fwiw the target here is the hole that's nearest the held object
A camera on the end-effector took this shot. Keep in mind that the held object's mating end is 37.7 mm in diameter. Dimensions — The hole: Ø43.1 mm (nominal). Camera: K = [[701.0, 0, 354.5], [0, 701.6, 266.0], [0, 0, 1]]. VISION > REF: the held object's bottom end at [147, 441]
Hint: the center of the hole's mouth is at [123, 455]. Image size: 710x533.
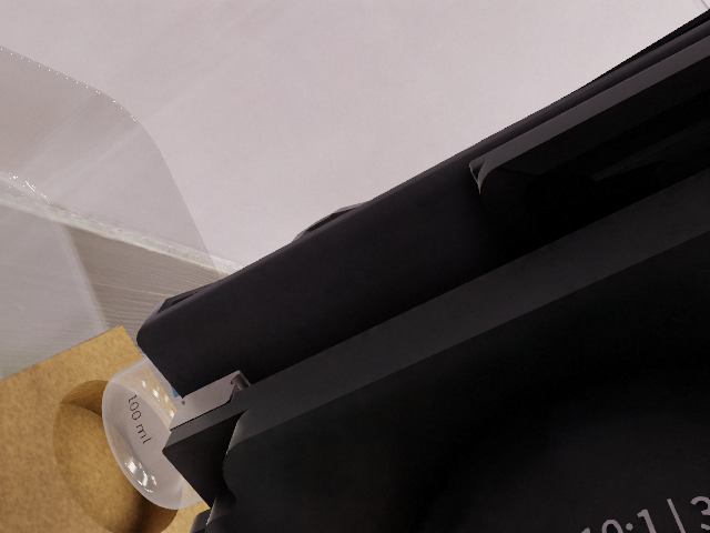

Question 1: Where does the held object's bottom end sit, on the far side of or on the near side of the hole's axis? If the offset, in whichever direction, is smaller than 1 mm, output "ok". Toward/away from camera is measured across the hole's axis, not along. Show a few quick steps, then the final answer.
Leading end at [147, 441], hole at [123, 455]
Gap along the axis ≈ 9.9 mm
Pushed straight in, it lands at [119, 458]
Its miss has a component of 5.0 px to the near side
Scale that way ≈ 2.68 px/mm
Offset = 5.0 / 2.68 = 1.9 mm
Final answer: near side
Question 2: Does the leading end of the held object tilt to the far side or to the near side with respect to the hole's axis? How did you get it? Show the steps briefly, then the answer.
Leading end at [147, 441]
10 mm back along its center line: [181, 422]
If it were straight, that would be at [177, 422]
The difference has a component of 3.4 px to the far side
At about 2.39 px/mm, that's 3.4 / 2.39 = 1.4 mm
Its back end leans asin(1.4 / 10) = 8° that way, so its leading end points to the near side
Final answer: near side
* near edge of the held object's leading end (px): [112, 462]
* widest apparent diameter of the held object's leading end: 148 px
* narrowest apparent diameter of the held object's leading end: 75 px
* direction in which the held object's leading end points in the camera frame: [-0.86, 0.49, 0.13]
